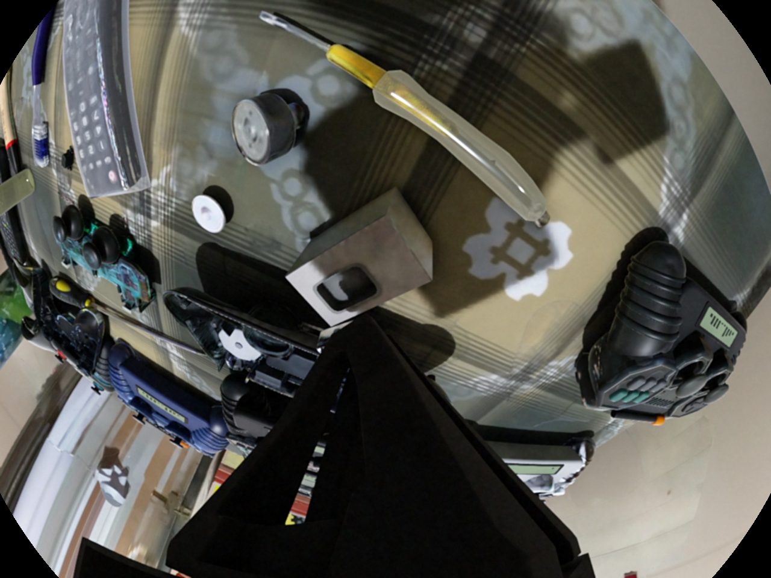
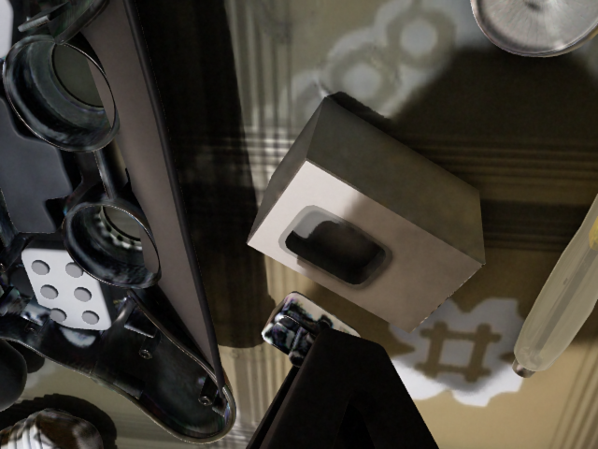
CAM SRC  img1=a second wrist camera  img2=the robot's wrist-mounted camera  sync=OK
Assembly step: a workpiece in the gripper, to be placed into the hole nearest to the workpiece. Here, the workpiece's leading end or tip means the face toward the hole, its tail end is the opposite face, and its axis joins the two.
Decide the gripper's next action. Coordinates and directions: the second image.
Swing the workpiece's tail end 7° to the right, pivoting on its leading end. Move the workpiece 6.8 mm toward the viewer. Then push it straight in.
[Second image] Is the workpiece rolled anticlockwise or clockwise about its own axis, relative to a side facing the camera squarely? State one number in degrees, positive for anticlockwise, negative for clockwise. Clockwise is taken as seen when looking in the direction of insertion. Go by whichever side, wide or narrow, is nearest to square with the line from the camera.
-17
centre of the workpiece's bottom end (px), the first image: [349, 334]
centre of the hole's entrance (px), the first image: [345, 289]
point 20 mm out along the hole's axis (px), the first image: [331, 325]
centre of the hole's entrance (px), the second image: [336, 248]
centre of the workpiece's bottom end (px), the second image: [316, 324]
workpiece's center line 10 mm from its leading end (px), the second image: [304, 357]
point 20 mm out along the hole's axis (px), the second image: [324, 307]
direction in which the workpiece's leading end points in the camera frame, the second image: [0.28, -0.56, 0.78]
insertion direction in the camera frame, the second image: [0.17, -0.59, 0.79]
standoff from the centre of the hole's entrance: 18.5 mm
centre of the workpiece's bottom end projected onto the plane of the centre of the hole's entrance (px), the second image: [328, 269]
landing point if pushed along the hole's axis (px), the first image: [359, 300]
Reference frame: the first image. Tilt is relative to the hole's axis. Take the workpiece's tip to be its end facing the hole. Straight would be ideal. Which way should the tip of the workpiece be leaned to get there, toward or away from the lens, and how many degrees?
Away from the lens, 6°
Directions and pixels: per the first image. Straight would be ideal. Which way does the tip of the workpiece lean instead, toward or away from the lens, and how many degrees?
Toward the lens, 6°
